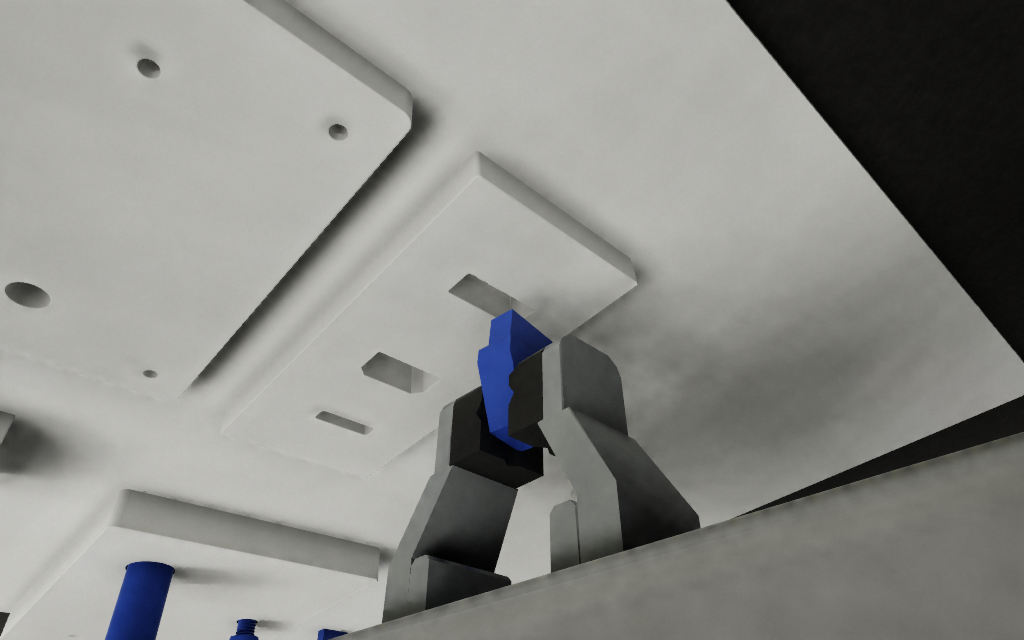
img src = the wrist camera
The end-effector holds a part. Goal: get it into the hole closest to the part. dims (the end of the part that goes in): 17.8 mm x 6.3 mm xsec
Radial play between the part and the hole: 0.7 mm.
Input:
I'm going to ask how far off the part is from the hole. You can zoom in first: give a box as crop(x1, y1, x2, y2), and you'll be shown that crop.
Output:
crop(410, 160, 670, 420)
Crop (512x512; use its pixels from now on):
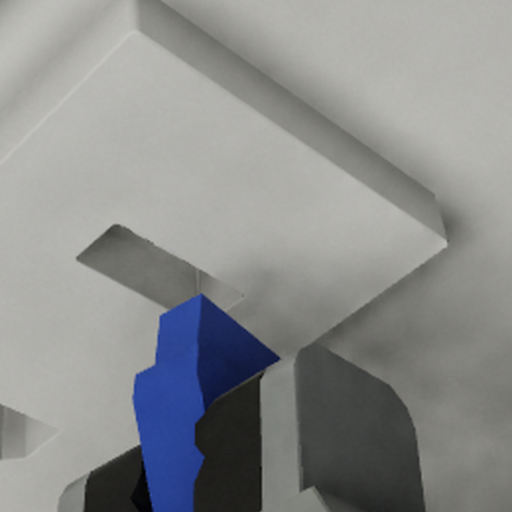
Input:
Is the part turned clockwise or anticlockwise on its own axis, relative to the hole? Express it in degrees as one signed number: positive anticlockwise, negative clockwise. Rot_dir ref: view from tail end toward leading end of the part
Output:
-7
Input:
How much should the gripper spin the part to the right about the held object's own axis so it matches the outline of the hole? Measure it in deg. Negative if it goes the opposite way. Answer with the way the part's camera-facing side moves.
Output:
-7
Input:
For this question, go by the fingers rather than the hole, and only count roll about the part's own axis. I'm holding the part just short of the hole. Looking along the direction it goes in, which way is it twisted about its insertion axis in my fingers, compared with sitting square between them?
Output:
Clockwise
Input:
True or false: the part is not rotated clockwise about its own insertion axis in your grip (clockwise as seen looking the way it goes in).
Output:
False
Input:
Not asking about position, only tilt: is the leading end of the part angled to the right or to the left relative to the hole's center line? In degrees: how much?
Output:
8° right
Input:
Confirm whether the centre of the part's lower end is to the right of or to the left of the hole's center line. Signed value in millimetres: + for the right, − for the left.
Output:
+7.3
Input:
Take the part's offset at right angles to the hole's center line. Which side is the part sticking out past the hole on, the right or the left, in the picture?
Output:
right
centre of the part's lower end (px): x=231, y=345
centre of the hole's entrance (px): x=162, y=278
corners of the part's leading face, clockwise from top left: x=159, y=315, x=201, y=293, x=300, y=373, x=258, y=393
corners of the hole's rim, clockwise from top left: x=73, y=260, x=116, y=222, x=245, y=295, x=203, y=328
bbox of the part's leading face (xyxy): [159, 293, 300, 393]
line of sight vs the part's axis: 51°
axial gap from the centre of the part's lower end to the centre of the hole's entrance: 10.6 mm
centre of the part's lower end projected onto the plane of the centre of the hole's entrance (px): x=222, y=277
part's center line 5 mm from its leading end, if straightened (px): x=235, y=379
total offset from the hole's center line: 7.3 mm
